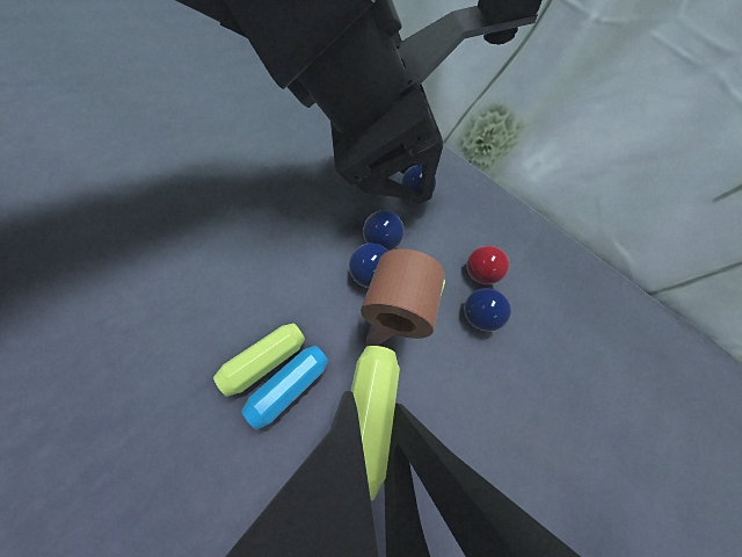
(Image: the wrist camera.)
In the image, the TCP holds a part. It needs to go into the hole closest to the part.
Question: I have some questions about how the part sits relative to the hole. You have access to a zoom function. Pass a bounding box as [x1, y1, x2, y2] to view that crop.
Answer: [240, 270, 480, 510]
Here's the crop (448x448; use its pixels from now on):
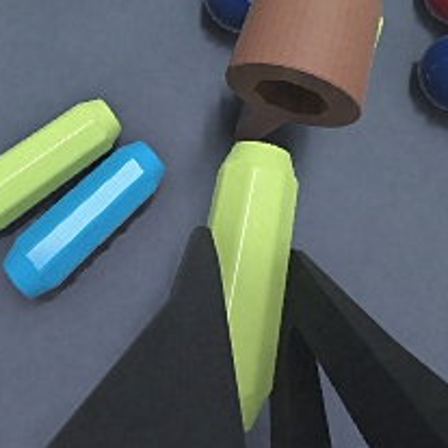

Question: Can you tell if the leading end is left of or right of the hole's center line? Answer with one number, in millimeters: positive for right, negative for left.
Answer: -3.3

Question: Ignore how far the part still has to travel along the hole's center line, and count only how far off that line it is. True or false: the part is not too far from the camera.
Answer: True

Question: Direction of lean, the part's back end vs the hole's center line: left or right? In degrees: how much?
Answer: Right, 7°

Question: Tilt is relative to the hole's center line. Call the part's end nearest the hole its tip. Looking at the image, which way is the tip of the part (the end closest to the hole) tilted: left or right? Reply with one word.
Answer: left
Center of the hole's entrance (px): (290, 98)
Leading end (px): (262, 149)
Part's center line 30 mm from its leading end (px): (238, 289)
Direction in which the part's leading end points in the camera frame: [0.19, -0.84, 0.50]
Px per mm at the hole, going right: 3.8
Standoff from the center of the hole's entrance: 16.0 mm
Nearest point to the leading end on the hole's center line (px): (274, 156)
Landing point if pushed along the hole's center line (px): (280, 90)
